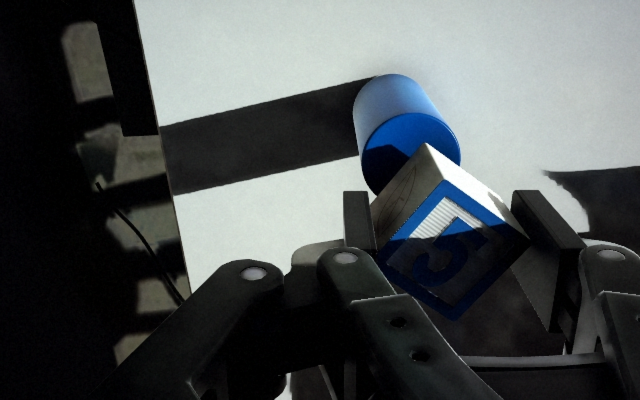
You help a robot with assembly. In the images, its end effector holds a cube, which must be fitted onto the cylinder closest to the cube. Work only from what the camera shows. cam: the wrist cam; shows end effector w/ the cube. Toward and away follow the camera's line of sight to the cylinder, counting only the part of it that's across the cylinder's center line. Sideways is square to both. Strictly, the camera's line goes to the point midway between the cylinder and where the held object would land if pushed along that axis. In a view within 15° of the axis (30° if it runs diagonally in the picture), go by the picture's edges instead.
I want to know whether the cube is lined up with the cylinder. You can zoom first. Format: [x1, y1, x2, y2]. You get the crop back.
[270, 80, 550, 360]
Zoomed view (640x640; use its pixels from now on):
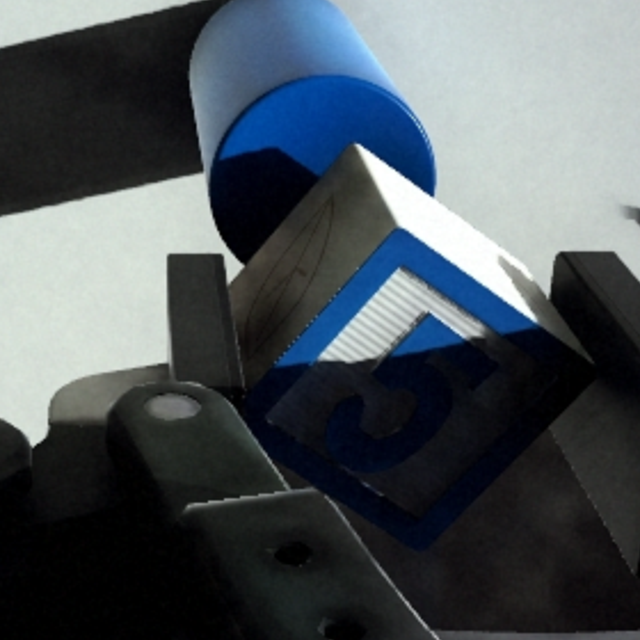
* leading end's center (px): (364, 291)
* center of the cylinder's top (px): (322, 188)
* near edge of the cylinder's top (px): (283, 84)
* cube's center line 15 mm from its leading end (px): (384, 341)
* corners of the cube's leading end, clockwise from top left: (354, 136), (527, 267), (373, 431), (203, 313)
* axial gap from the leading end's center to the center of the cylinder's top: 5 mm
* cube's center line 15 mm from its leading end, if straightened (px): (383, 340)
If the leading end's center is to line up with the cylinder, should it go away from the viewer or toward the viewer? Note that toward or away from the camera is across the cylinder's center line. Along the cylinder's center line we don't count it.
toward
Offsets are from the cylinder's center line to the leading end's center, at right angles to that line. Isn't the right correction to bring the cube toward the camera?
Yes
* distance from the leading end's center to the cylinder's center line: 13 mm
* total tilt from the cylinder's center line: 1°
